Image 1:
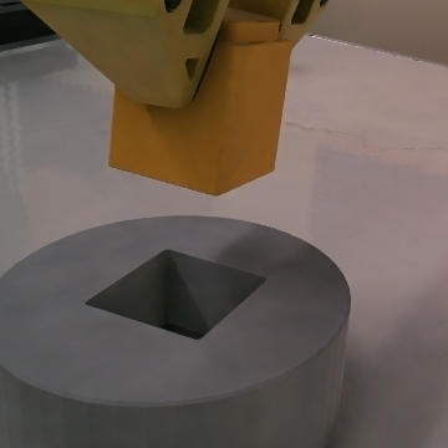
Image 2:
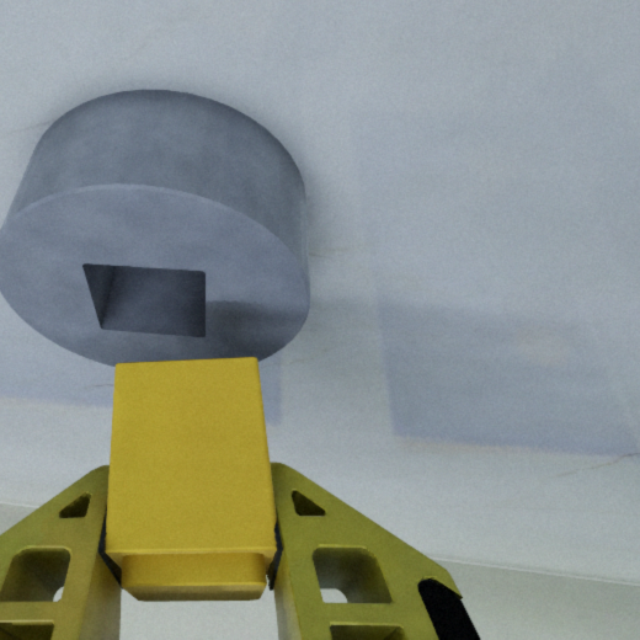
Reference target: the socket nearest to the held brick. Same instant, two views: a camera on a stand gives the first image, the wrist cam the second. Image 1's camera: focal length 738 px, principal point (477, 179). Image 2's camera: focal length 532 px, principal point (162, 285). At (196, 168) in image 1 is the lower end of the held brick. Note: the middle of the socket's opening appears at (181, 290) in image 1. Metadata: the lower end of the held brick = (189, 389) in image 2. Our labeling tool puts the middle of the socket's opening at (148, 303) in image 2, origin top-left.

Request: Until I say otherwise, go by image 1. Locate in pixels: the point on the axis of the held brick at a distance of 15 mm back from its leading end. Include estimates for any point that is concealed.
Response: (202, 115)
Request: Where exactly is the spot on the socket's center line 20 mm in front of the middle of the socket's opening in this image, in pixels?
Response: (181, 224)
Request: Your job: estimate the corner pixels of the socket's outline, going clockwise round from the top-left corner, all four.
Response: (82, 303), (166, 248), (268, 278), (198, 340)
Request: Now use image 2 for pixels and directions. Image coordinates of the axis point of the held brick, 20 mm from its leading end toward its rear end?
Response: (192, 472)
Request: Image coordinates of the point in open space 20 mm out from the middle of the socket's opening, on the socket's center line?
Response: (137, 364)
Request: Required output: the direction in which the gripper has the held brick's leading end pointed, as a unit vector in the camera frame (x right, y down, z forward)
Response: [0.00, -0.81, 0.59]
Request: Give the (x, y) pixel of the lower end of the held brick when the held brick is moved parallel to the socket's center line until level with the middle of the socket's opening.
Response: (199, 294)
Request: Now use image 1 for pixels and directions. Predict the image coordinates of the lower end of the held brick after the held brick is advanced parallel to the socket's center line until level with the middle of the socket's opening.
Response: (194, 260)
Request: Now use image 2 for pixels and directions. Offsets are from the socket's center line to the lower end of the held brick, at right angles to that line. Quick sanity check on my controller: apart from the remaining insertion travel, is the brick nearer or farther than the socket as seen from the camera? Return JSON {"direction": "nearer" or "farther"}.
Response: {"direction": "nearer"}
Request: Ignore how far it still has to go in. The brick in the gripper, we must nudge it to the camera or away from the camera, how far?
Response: Away from the camera, 8 mm.
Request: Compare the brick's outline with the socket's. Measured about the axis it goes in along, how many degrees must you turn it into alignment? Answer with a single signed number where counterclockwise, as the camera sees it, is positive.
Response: -2 degrees
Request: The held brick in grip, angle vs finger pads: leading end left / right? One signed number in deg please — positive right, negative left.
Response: -1
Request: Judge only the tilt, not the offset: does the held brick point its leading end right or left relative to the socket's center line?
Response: Left
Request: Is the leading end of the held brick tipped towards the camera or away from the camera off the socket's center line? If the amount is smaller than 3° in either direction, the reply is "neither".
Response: neither
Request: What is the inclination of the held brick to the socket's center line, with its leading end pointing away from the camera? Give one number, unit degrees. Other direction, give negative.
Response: 0
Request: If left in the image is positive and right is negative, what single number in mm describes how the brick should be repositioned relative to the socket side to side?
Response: +14 mm
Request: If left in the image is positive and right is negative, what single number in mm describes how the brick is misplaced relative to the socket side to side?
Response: -14 mm
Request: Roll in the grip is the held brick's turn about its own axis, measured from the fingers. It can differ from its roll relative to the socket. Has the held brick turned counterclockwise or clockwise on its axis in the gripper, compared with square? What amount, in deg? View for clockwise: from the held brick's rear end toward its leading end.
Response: 1° counterclockwise
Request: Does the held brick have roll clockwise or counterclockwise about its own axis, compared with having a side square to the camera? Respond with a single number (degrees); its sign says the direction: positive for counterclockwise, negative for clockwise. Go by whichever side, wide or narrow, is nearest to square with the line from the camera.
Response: 2
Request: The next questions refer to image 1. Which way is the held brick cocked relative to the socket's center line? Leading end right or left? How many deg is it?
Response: 5° left
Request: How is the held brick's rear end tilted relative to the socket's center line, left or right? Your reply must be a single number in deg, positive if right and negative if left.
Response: 5
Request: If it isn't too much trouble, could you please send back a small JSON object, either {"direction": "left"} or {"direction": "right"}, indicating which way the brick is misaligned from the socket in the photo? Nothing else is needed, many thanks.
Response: {"direction": "right"}
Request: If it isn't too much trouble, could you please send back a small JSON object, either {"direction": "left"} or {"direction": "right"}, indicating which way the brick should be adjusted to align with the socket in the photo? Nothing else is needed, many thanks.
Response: {"direction": "left"}
